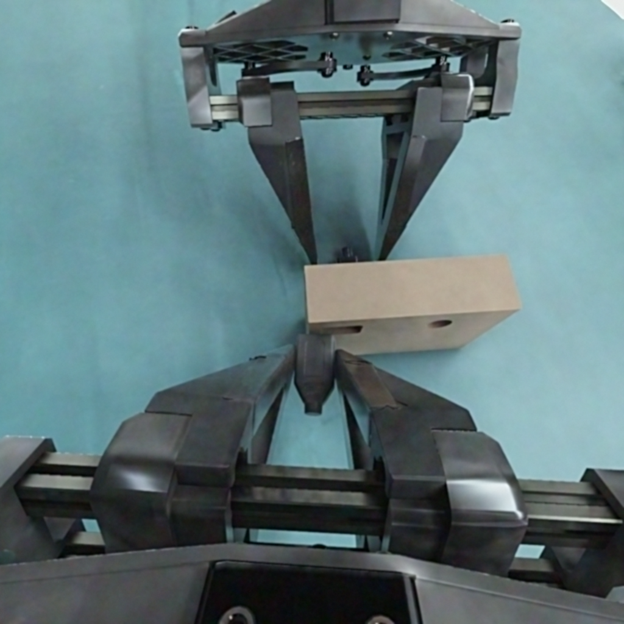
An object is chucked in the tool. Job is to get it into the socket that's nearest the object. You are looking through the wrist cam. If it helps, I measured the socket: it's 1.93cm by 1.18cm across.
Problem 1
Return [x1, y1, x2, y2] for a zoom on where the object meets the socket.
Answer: [230, 280, 380, 430]
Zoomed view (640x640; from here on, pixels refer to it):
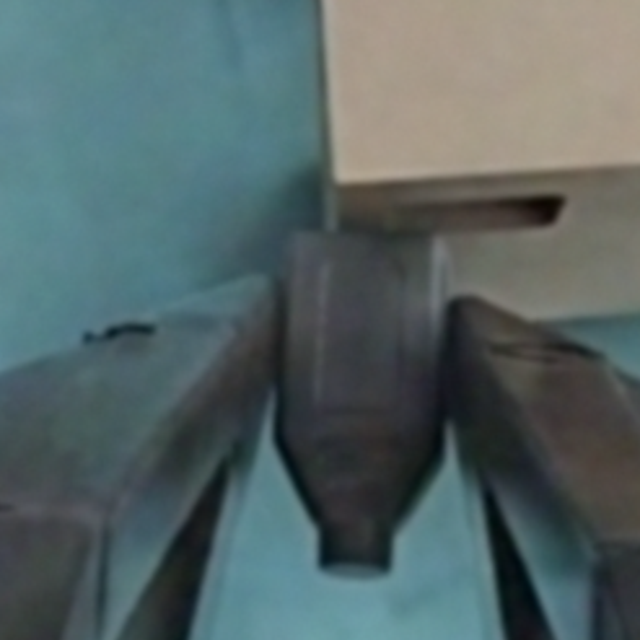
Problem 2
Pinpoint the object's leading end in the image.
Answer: [369, 245]
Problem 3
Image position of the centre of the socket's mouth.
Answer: [472, 216]
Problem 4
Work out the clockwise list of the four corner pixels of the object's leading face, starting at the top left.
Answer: [284, 225], [447, 226], [451, 263], [295, 262]
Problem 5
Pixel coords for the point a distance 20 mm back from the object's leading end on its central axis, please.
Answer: [361, 424]
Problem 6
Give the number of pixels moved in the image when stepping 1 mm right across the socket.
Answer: 9.4
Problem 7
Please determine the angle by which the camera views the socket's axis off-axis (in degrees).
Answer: 73
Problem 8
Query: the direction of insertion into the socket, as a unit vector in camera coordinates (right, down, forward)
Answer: [-0.07, -0.93, 0.35]
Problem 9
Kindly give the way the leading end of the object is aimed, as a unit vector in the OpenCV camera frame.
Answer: [0.05, -0.89, 0.46]
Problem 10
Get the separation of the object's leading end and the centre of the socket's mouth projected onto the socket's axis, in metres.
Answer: 0.001
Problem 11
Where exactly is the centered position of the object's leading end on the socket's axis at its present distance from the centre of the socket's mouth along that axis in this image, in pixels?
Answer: [473, 228]
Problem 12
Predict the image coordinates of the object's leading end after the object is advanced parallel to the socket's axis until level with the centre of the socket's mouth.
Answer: [368, 233]
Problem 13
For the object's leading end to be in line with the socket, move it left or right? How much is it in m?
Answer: 0.011 m right
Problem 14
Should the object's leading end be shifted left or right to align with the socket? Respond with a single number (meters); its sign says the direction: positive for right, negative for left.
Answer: 0.011
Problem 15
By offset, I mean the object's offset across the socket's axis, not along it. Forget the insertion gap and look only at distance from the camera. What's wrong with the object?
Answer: Too far from the camera.
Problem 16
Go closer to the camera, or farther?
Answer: Closer.
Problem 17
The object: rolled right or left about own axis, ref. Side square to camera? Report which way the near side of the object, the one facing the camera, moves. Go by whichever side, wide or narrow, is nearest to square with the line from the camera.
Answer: Left
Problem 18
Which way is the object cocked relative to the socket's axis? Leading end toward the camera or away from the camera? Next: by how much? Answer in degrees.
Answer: 7 degrees away
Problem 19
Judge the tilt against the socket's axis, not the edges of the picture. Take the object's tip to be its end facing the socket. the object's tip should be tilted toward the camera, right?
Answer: yes
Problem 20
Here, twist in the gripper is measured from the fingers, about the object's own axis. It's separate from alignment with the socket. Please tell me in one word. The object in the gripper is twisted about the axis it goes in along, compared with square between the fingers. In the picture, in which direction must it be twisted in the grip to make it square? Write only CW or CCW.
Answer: CW
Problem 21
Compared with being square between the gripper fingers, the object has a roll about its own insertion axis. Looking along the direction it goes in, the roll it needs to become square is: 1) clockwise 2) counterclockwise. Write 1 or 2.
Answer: 1
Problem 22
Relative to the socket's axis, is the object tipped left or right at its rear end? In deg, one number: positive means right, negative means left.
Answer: -6
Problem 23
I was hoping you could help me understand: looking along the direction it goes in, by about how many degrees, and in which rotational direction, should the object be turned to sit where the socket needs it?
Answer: 6° clockwise
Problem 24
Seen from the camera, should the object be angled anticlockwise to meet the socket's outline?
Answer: No
